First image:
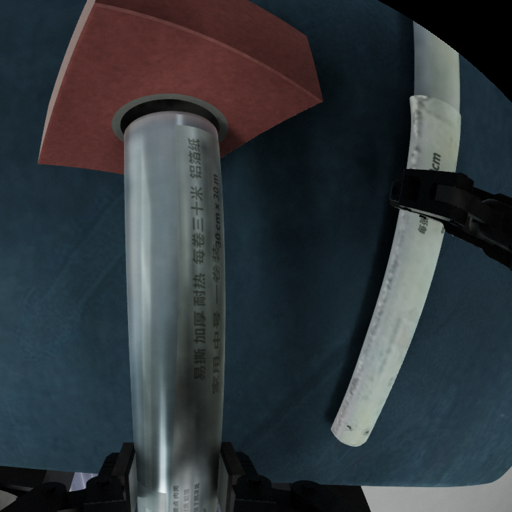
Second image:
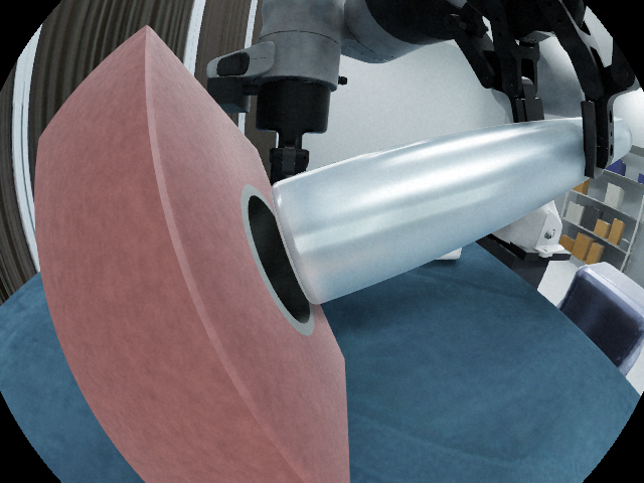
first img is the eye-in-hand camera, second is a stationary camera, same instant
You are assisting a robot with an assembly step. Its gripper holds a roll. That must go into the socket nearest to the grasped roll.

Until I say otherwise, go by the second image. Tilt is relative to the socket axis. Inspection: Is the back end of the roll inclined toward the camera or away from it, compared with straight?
The back end is inclined 6° away from the camera.

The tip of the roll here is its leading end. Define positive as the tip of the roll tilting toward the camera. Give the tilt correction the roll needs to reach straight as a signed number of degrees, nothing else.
-6

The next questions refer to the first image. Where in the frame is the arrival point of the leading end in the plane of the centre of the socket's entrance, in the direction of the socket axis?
(170, 124)

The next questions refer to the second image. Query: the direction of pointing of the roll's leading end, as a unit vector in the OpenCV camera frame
[-0.94, 0.33, -0.05]

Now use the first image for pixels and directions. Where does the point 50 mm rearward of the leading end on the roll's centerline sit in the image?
(174, 236)

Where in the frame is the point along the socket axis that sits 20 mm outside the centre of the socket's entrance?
(168, 163)

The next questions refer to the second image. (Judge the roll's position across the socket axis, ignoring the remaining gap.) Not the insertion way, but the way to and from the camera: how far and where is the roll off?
1 mm too close to the camera

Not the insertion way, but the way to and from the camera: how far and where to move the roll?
1 mm farther from the camera

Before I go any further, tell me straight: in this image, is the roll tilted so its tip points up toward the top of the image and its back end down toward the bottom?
Yes

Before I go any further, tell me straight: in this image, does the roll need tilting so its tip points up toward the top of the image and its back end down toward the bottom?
No

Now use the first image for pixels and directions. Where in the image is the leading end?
(170, 131)

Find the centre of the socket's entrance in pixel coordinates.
(170, 127)

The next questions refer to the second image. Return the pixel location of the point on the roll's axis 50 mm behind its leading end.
(433, 196)

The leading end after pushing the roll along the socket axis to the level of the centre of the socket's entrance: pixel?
(278, 250)

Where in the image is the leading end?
(289, 245)

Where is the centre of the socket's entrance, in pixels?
(282, 258)

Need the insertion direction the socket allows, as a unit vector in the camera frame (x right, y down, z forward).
[-0.92, 0.39, 0.05]

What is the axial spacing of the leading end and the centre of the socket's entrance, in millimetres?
4 mm
